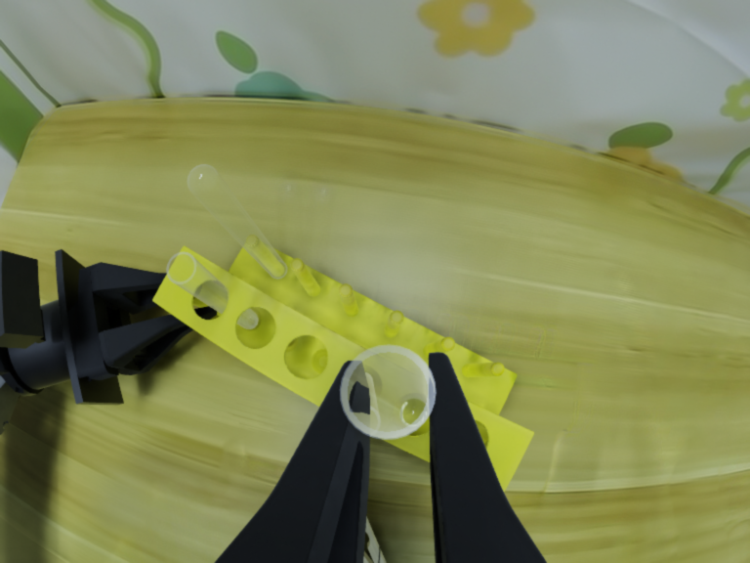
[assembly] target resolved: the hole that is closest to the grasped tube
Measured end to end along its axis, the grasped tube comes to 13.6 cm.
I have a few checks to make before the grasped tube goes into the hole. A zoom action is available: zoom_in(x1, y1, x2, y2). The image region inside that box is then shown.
zoom_in(360, 370, 460, 470)
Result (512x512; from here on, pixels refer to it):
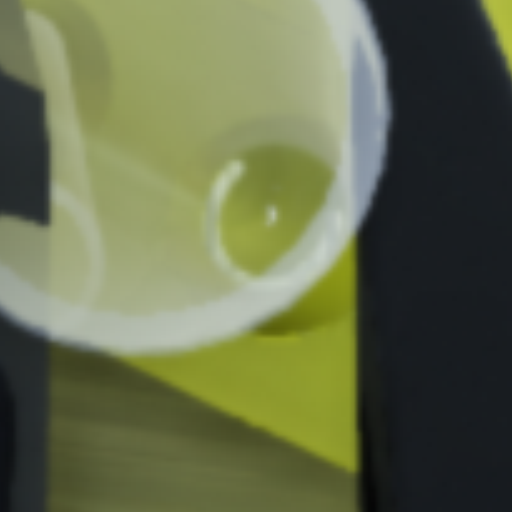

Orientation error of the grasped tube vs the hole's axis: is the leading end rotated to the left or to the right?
right

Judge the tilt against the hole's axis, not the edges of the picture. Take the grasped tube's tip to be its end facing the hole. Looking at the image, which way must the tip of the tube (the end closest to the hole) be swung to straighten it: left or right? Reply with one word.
left

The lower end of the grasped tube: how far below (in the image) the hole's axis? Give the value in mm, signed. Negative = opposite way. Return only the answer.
-2.0

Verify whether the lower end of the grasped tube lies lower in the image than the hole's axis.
no

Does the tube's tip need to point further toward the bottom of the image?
No
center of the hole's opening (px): [280, 228]
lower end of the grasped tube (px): [275, 217]
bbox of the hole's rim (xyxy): [166, 115, 393, 339]
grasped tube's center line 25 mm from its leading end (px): [266, 210]
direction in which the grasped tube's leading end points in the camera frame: [0.13, 0.35, 0.93]

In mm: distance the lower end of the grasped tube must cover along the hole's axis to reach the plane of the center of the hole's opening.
Hard to tell when looking along the axis: about 1 to 23 mm. A look from the side would settle it.
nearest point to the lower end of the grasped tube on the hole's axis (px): [293, 237]
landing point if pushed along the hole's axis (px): [264, 208]
